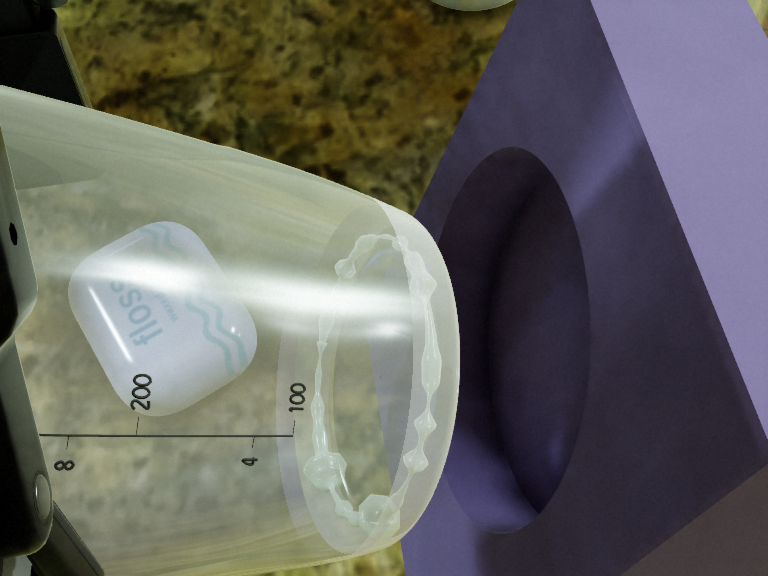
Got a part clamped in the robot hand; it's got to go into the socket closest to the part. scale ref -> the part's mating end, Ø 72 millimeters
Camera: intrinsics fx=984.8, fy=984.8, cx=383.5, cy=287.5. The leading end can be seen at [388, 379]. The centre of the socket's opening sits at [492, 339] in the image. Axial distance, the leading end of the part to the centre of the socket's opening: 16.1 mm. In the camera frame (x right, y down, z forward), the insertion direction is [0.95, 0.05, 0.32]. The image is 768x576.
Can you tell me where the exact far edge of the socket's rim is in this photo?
[424, 340]
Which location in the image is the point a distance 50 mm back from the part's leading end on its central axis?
[137, 359]
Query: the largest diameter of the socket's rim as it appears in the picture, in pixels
387 px
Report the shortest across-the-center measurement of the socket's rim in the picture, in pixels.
165 px
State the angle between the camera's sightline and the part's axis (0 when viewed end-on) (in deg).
65°
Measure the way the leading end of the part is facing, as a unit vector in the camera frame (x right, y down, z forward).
[0.91, 0.11, 0.40]
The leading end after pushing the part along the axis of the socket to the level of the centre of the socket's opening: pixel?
[462, 380]
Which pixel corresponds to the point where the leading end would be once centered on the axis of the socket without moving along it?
[414, 336]
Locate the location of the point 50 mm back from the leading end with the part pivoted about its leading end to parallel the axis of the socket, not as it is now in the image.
[132, 374]
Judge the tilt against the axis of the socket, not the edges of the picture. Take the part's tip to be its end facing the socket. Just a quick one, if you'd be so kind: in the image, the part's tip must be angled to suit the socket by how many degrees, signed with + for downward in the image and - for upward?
-3°
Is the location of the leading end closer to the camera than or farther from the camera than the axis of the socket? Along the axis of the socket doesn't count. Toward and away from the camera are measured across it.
Farther
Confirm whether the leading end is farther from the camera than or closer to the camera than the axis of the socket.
Farther
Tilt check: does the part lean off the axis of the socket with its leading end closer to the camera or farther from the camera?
Farther
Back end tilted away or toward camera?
toward
